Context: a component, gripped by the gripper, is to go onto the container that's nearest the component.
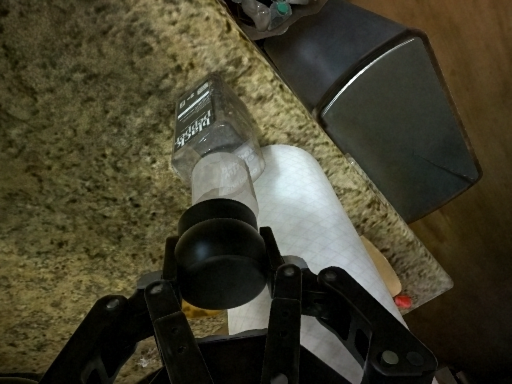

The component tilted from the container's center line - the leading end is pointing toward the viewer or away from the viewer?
toward

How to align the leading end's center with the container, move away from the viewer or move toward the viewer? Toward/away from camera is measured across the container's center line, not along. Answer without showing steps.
toward
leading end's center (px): (217, 227)
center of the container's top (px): (225, 213)
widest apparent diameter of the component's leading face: 80 px
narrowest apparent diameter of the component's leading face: 55 px
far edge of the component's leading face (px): (220, 252)
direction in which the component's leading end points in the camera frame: [-0.16, -0.65, 0.75]
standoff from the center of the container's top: 9.3 mm
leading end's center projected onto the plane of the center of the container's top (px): (216, 217)
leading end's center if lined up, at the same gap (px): (227, 223)
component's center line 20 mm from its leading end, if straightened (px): (220, 251)
